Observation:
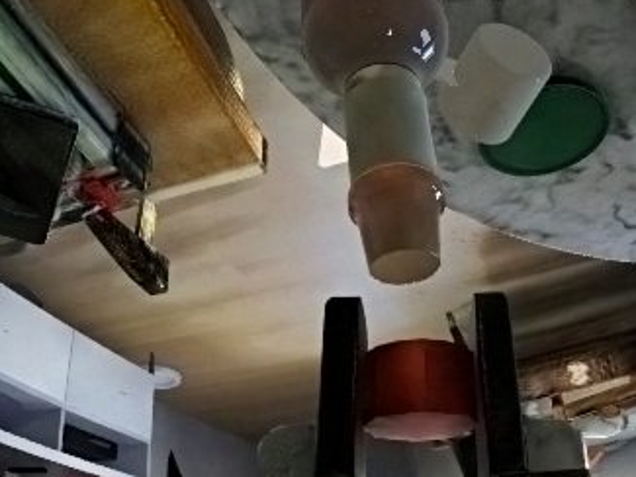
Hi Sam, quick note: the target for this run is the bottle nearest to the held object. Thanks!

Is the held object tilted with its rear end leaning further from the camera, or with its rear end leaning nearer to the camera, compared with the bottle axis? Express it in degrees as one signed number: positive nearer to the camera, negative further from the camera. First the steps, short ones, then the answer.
If it were straight, the held object would be seen about 70° from end-on
It's seen about 69° from end-on
Its rear end leans 70 - 69 = 1° nearer to the camera, so its leading end points further from the camera
So: 1
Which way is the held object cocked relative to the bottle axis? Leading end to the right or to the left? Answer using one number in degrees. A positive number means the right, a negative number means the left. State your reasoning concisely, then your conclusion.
Leading end at [418, 361]
10 mm back along its center line: [419, 406]
If it were straight, that would be at [423, 406]
The difference has a component of 4.4 px to the left
At about 4.89 px/mm, that's 4.4 / 4.89 = 0.9 mm
Its rear end leans asin(0.9 / 10) = 5° that way, so its leading end points to the right
So: 5
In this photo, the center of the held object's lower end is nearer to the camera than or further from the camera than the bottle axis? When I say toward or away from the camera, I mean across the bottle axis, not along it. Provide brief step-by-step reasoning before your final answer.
Leading end at [418, 361], bottle at [405, 268]
Gap along the axis ≈ 28.8 mm
Pushed straight on, it lands at [403, 245]
Its miss has a component of 22.5 px nearer to the camera
Scale that way ≈ 2.06 px/mm
Offset = 22.5 / 2.06 = 10.9 mm
So: nearer
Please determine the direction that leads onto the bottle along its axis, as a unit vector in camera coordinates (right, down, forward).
[-0.09, -0.82, 0.56]
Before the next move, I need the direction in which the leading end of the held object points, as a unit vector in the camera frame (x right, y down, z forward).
[0.00, -0.82, 0.58]
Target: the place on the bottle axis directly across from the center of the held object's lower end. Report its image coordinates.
[418, 377]
